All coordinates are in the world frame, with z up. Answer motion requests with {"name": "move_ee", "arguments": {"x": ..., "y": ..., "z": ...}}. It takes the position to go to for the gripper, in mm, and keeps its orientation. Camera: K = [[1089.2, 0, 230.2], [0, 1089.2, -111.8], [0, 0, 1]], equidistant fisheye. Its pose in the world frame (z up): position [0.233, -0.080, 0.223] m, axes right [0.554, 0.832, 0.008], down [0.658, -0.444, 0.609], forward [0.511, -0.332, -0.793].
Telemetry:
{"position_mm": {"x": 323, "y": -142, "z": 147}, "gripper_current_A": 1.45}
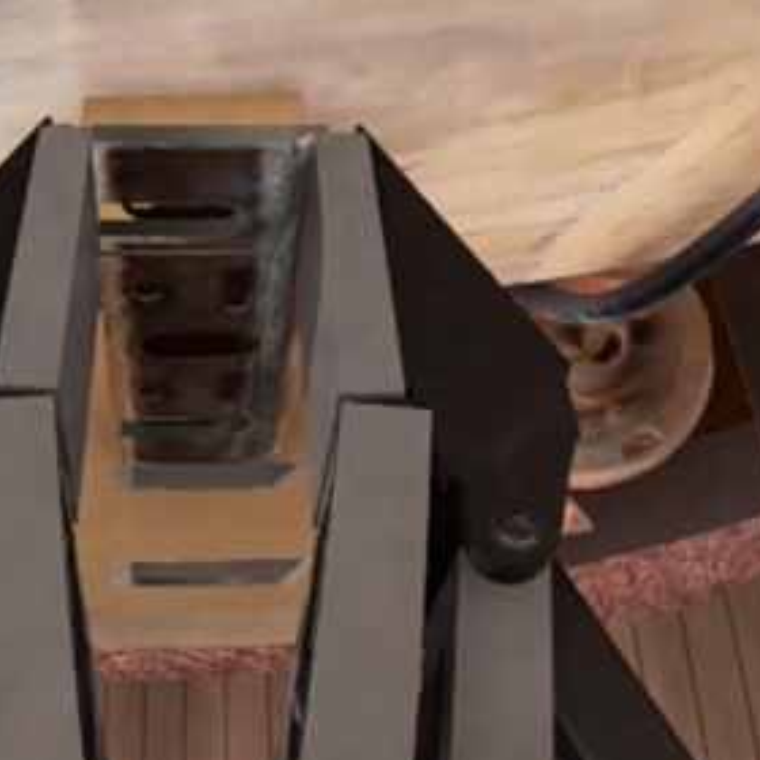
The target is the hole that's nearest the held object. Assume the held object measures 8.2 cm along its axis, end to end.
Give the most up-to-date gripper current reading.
1.45 A

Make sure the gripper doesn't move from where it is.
{"name": "move_ee", "arguments": {"x": 323, "y": -142, "z": 147}}
